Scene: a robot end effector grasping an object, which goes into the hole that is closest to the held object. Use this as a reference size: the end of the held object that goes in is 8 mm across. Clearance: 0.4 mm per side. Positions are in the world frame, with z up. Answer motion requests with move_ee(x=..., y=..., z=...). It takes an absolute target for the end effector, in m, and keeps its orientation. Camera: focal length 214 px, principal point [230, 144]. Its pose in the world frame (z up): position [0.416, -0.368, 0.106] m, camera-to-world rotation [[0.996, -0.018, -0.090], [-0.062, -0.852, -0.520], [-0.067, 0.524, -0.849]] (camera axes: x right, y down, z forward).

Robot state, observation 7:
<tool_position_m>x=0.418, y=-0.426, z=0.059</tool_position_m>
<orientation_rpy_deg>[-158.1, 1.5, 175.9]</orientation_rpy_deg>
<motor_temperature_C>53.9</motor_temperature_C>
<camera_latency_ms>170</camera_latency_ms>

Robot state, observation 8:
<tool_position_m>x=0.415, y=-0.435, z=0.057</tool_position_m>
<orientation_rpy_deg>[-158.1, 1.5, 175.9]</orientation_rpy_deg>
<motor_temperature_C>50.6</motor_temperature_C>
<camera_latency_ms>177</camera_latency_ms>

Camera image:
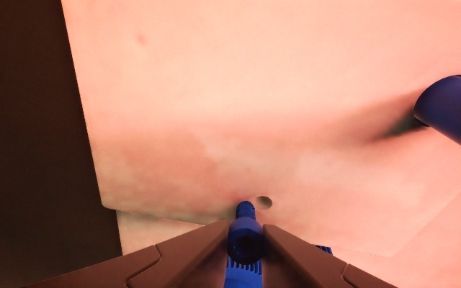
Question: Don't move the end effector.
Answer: move_ee(x=0.415, y=-0.435, z=0.057)

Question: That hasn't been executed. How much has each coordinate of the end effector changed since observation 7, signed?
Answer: x=-0.003, y=-0.009, z=-0.002
